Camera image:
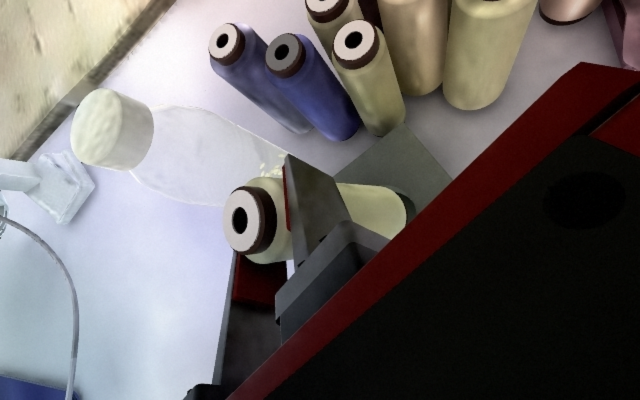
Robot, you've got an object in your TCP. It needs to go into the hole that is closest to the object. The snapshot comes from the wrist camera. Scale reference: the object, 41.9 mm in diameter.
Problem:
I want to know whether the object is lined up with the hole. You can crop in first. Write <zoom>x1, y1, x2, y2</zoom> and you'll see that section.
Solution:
<zoom>190, 0, 510, 320</zoom>
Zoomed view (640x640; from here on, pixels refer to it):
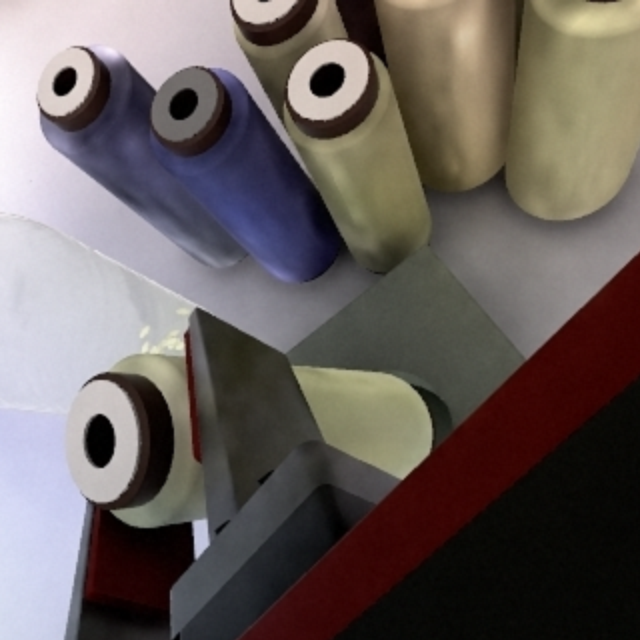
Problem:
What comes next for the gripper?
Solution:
Tilt the object's tail end 17° right and 4° up in the image, pivoting on its leading end. Then slide it straight in.
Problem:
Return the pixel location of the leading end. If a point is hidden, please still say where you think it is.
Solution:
(383, 432)
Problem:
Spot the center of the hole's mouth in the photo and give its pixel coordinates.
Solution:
(386, 432)
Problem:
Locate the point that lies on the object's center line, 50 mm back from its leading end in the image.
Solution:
(303, 435)
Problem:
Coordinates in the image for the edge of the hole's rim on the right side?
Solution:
(453, 430)
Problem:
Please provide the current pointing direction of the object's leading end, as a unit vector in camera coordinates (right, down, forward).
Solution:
[0.63, 0.03, 0.77]
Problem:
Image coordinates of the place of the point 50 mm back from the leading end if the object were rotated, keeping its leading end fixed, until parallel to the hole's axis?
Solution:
(351, 421)
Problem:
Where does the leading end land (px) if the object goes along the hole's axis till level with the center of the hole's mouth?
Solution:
(387, 433)
